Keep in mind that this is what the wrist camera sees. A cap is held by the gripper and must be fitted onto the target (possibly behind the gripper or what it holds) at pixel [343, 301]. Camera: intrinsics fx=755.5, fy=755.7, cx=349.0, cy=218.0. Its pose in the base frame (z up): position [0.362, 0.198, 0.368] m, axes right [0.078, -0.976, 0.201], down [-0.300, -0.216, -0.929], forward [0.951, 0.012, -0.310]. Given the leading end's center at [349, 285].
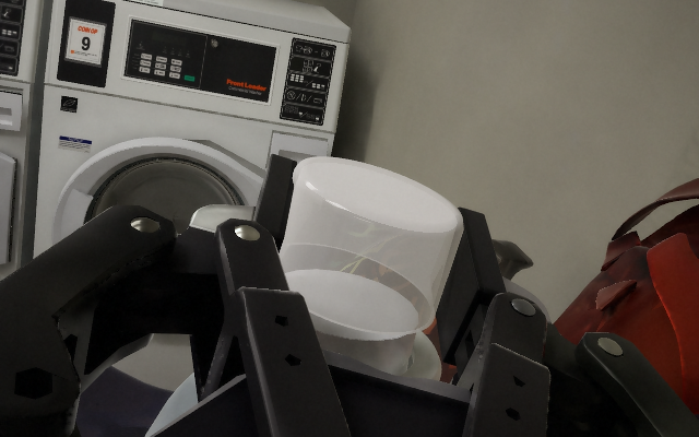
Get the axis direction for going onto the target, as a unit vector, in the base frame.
[0.00, 0.00, -1.00]

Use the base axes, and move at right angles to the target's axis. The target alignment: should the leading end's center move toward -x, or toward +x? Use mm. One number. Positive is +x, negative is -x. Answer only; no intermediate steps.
+4

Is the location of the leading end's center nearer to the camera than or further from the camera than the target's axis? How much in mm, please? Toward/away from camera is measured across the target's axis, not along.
Nearer, 4 mm

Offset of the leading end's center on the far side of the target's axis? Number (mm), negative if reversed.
-4

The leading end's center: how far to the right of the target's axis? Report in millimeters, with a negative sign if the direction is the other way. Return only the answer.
0

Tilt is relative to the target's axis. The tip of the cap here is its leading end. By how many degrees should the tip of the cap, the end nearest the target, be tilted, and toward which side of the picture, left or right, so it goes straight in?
6° to the right

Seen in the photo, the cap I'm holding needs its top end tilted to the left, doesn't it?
Yes

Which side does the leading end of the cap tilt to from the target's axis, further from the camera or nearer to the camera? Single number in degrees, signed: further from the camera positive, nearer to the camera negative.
0
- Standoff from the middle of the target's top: 6 mm
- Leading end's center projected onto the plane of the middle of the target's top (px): [344, 308]
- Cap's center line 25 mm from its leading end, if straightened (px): [369, 192]
